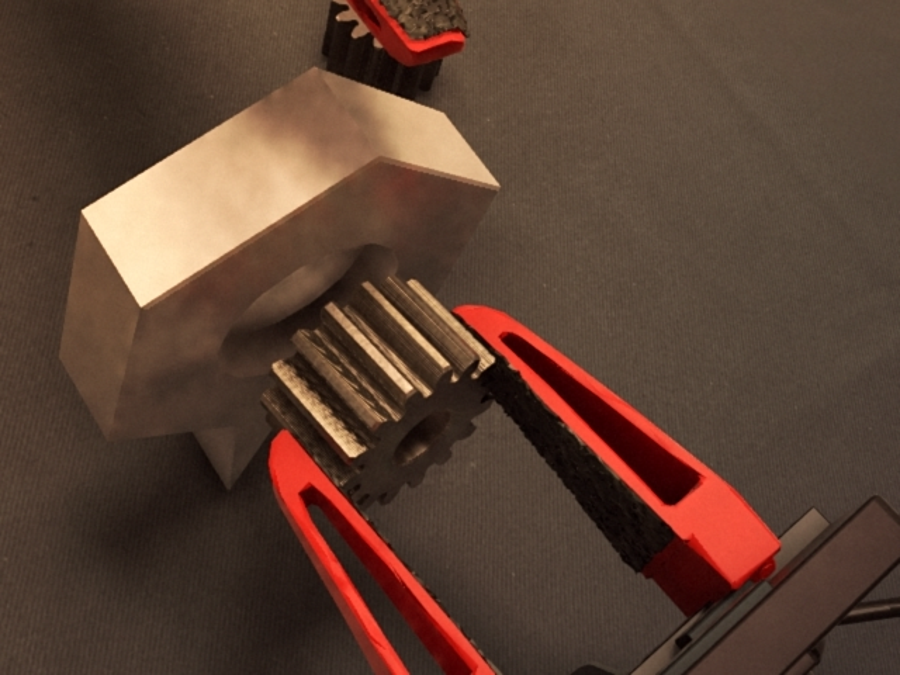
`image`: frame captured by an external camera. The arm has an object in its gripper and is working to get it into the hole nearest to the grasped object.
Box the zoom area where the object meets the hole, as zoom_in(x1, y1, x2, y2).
zoom_in(180, 140, 540, 500)
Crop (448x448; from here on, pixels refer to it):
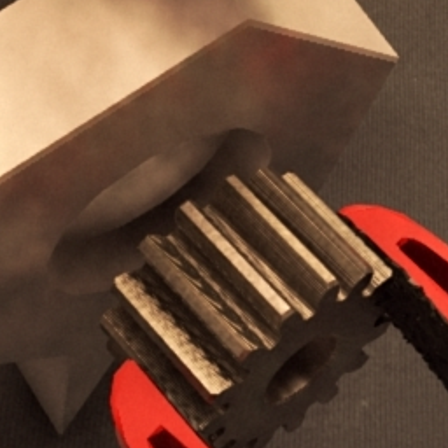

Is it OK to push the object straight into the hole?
No. Tilt the object's tail end 8° to the left and 7° further from the camera, pivoting on its leading end. Move the object 1 mm to the left and 3 mm further from the camera. Then slide it straight in.
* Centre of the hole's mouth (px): (162, 214)
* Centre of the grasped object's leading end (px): (203, 263)
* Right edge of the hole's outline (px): (270, 142)
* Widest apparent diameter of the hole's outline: 259 px
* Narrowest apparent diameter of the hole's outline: 99 px
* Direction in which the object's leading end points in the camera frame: [-0.65, -0.65, 0.39]
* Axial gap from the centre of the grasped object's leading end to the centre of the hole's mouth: 13 mm
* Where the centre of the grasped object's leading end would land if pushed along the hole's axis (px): (163, 204)
